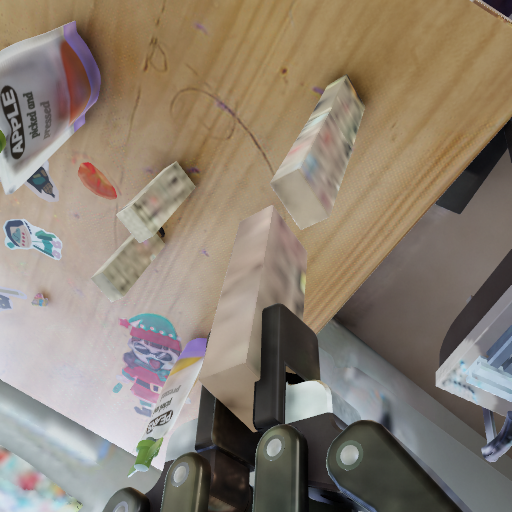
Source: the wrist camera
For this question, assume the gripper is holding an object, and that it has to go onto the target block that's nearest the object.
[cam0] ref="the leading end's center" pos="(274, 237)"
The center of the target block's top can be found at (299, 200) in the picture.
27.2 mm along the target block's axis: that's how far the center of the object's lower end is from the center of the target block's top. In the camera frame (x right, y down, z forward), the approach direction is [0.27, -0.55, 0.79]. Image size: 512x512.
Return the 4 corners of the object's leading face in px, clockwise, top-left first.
(239, 221), (272, 203), (308, 252), (275, 267)
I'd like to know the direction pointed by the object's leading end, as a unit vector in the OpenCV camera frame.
[0.12, -0.59, 0.80]
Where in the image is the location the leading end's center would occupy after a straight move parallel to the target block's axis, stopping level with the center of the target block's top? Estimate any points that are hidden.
(290, 203)
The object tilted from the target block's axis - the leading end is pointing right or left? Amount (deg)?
Left, 9°
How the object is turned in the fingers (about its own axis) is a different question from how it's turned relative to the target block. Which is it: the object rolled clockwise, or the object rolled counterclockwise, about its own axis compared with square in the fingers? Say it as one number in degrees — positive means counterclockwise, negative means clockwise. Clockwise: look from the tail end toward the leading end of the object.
-1
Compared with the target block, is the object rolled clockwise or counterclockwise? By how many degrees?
Clockwise, 1°
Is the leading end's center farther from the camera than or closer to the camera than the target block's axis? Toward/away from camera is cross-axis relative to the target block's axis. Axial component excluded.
Farther
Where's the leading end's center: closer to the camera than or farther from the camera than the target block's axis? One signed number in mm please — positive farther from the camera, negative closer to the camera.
3.2
